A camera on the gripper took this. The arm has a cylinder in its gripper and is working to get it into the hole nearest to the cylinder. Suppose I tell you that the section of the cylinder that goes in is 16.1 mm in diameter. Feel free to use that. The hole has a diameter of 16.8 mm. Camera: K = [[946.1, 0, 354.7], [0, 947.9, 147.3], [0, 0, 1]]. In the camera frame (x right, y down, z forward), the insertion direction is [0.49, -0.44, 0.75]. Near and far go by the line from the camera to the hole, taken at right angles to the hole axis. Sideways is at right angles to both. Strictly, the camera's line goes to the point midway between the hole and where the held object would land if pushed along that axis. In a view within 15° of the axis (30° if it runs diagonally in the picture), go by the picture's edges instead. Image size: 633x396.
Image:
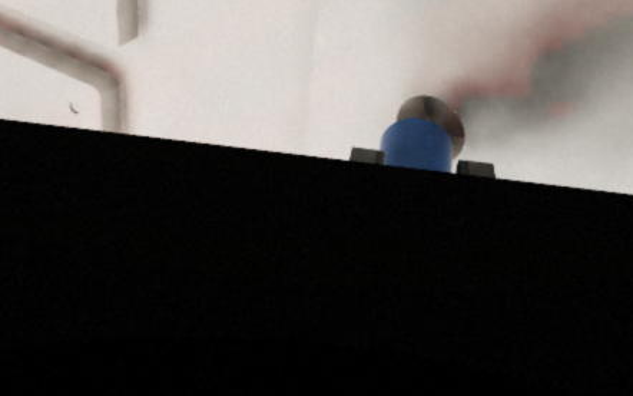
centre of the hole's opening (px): x=429, y=130
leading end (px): x=416, y=145
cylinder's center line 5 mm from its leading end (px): x=415, y=160
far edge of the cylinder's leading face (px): x=396, y=167
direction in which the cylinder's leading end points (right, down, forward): [0.11, -0.64, 0.76]
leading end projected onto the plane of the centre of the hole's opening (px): x=430, y=131
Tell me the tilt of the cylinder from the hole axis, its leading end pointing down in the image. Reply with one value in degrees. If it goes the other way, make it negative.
-24
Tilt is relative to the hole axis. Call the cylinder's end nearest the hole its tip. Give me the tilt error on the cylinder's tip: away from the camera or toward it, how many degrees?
Away from the camera, 6°
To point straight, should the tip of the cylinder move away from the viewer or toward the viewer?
toward
